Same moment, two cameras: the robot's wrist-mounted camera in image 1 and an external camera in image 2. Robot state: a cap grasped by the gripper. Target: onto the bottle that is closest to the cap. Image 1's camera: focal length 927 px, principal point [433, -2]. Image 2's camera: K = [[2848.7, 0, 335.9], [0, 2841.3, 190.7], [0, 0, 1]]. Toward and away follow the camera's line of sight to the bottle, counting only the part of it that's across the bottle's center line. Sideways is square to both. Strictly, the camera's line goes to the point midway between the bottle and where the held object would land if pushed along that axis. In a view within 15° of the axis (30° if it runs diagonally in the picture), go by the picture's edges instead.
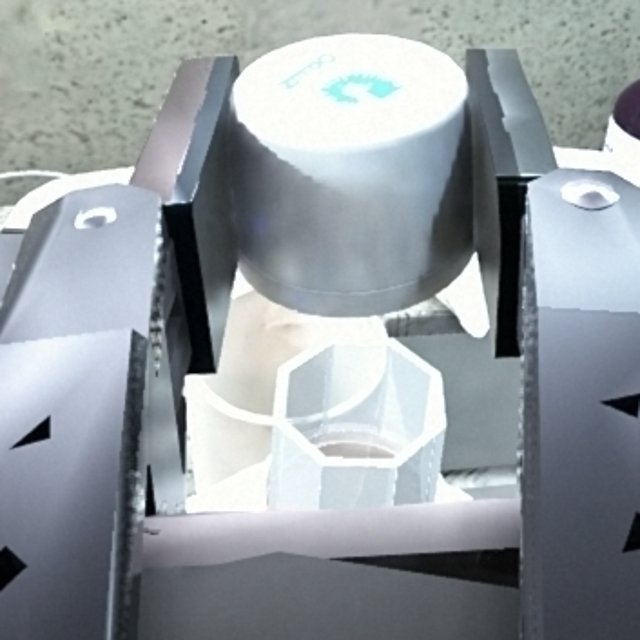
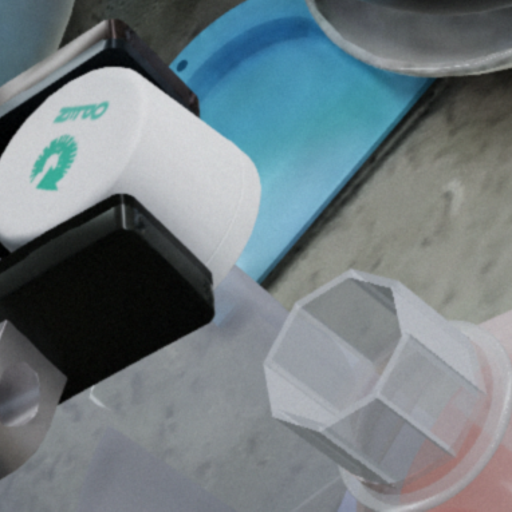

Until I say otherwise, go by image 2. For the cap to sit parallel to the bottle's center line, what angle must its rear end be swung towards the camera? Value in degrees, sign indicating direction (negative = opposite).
+6
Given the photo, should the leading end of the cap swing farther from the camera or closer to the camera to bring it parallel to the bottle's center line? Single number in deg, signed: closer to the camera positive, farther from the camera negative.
-6
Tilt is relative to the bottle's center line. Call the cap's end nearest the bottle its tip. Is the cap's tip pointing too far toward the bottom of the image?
Yes
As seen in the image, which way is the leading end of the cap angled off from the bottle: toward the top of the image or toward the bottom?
bottom
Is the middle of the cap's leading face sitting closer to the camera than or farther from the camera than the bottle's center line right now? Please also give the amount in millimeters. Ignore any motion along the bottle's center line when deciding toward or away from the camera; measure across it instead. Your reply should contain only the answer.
4.5 mm farther
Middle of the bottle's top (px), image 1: [360, 397]
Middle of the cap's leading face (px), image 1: [357, 234]
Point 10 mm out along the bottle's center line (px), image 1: [365, 344]
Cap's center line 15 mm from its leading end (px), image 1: [352, 139]
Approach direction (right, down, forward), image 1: [-0.10, 0.93, 0.36]
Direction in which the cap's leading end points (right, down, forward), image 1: [0.01, 0.92, 0.39]
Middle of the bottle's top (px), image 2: [335, 349]
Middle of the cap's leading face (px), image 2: [173, 244]
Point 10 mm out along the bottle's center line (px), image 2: [294, 318]
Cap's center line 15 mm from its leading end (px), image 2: [101, 184]
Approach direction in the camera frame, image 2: [0.59, 0.49, 0.64]
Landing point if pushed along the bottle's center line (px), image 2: [310, 348]
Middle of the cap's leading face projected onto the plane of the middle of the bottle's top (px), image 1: [341, 417]
